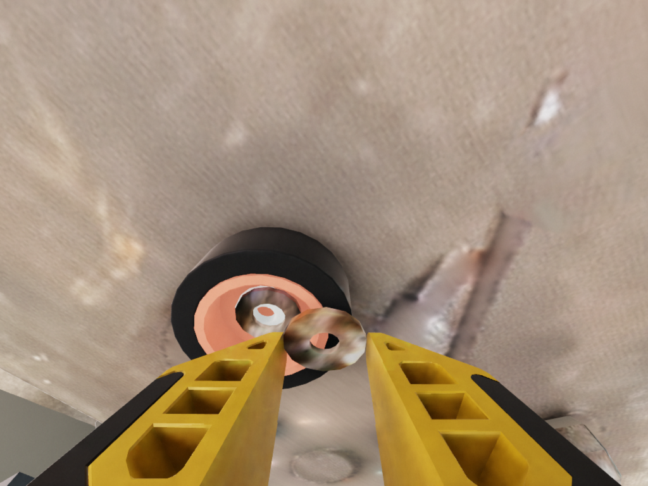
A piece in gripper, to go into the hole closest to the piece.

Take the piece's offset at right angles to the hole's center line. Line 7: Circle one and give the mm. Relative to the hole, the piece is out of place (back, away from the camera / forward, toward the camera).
Forward, toward the camera, 4.6 mm
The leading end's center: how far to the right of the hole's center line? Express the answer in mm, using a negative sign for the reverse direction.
23.5
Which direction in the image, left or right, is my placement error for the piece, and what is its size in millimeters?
Right, 23.5 mm
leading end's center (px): (324, 338)
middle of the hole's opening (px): (261, 333)
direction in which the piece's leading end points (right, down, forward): [0.01, -0.44, 0.90]
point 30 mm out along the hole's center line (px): (233, 418)
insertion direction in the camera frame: [0.02, -0.44, 0.90]
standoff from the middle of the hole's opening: 2.3 mm
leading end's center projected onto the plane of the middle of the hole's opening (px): (324, 333)
